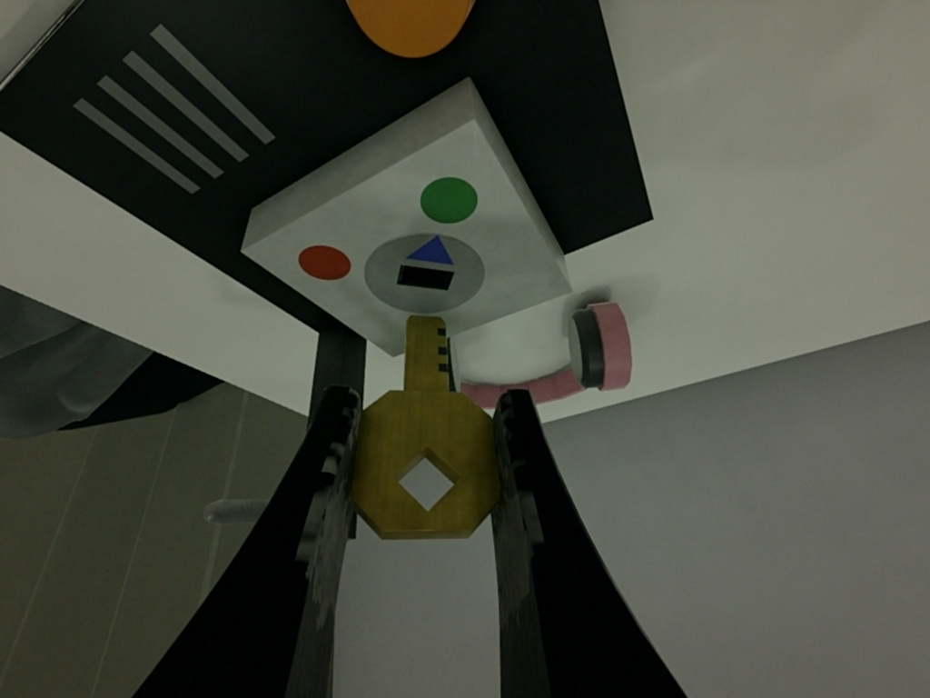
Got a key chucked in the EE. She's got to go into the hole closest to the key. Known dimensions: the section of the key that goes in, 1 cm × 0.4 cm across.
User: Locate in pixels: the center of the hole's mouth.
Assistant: (425, 278)
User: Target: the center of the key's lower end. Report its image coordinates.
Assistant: (425, 318)
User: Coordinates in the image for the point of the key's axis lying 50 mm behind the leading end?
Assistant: (426, 513)
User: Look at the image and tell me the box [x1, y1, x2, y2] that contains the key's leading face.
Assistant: [407, 312, 443, 323]
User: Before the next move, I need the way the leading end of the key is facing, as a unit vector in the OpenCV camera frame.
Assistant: [-0.06, -0.77, 0.63]
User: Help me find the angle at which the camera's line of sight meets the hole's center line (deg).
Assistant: 49 degrees
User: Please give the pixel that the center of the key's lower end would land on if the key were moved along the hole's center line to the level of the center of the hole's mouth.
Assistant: (424, 298)
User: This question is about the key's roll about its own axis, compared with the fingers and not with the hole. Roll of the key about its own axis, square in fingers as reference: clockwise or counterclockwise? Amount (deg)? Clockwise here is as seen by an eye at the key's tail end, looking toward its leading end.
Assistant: Clockwise, 3 degrees
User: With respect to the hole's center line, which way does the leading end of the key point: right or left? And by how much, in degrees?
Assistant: Right, 1 degree
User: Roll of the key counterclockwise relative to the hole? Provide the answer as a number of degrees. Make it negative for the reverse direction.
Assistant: 6
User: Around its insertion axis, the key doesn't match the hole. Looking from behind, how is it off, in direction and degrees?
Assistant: Counter-clockwise by 6°
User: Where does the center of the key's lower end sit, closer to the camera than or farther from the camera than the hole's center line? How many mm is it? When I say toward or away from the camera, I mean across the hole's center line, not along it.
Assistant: Farther, 7.9 mm
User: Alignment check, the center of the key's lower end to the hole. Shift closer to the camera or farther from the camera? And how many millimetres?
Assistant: Closer, 7.9 mm
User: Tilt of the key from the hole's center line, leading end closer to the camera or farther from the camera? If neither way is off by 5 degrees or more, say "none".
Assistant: Farther
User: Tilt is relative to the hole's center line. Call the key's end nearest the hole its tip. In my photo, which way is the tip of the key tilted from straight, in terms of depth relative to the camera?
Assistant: Away from the camera
